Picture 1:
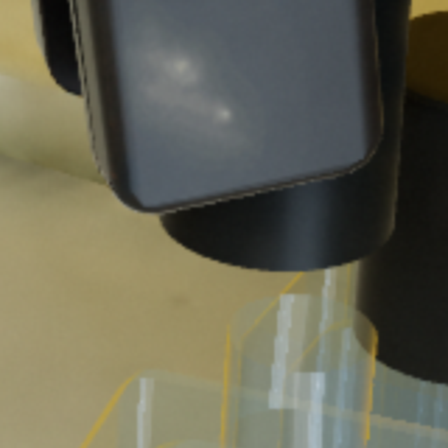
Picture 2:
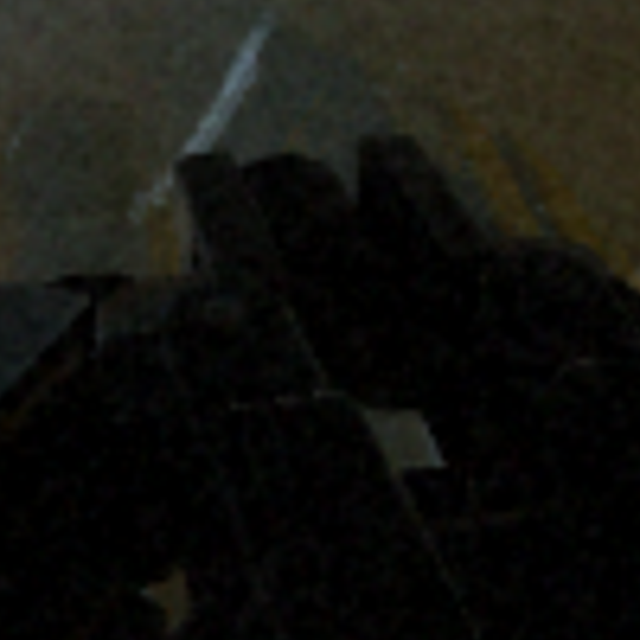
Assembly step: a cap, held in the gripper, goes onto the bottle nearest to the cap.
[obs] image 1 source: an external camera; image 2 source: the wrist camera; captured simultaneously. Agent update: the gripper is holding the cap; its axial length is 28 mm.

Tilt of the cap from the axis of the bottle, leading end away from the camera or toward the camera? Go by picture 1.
toward
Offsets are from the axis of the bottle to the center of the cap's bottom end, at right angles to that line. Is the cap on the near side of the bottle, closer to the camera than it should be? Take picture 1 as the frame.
Yes
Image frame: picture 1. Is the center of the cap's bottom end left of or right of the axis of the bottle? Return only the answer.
left
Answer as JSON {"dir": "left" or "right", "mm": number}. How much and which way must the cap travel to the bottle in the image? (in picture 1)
{"dir": "right", "mm": 2.8}
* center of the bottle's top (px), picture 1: (302, 332)
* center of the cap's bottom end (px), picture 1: (275, 215)
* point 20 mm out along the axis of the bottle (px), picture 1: (317, 120)
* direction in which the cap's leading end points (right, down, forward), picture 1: [-0.05, 0.89, 0.45]
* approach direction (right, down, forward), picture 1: [-0.05, 0.87, 0.49]
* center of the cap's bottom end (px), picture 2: (279, 217)
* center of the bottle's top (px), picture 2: (273, 189)
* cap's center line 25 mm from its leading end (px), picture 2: (319, 333)
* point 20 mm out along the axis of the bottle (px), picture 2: (296, 271)
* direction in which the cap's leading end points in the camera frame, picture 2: [-0.03, -0.56, 0.83]
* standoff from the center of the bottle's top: 12.2 mm
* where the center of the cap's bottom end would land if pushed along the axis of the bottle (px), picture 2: (265, 170)
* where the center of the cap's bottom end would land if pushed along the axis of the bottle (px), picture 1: (267, 343)
